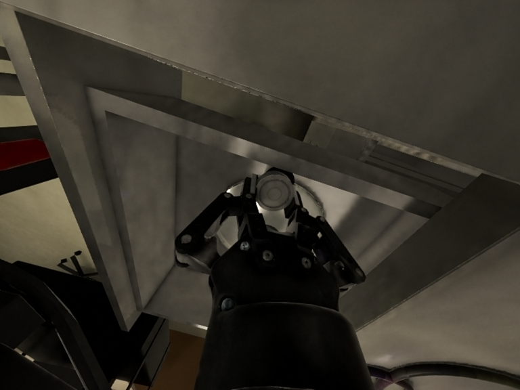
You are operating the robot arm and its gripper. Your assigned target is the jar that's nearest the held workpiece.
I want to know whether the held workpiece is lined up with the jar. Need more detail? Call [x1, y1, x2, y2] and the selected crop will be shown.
[220, 130, 320, 230]
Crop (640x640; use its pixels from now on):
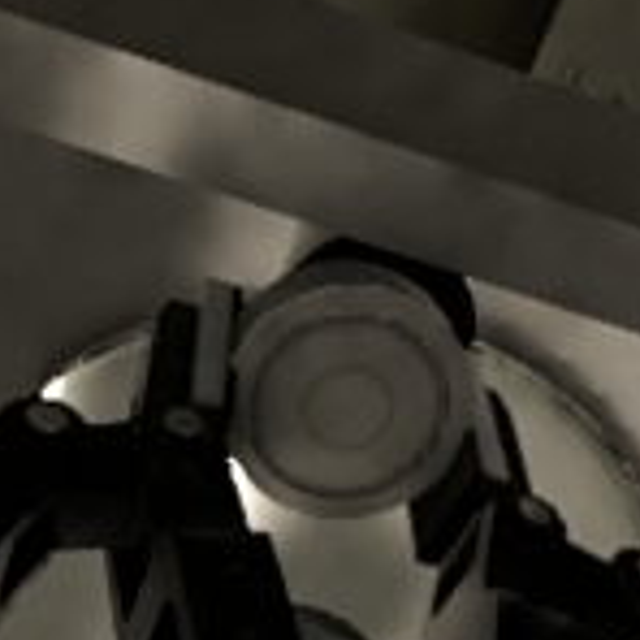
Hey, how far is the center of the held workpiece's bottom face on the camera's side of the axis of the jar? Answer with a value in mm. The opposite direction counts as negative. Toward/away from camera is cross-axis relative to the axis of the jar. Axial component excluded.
5
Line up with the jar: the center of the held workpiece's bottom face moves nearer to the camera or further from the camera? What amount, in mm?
further, 5 mm
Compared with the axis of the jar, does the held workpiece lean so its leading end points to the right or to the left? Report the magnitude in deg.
left, 10°
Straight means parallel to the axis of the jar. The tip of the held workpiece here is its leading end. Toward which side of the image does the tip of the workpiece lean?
Left
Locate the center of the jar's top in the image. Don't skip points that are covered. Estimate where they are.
[373, 327]
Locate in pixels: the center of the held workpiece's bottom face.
[337, 377]
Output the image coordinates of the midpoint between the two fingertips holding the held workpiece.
[321, 345]
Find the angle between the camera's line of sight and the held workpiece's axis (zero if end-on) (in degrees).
24°
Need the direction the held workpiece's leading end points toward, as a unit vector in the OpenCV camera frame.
[-0.06, -0.43, 0.90]
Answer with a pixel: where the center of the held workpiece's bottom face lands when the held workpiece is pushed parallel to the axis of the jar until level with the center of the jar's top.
[343, 303]
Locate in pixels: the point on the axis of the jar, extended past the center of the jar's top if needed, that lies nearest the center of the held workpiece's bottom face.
[373, 404]
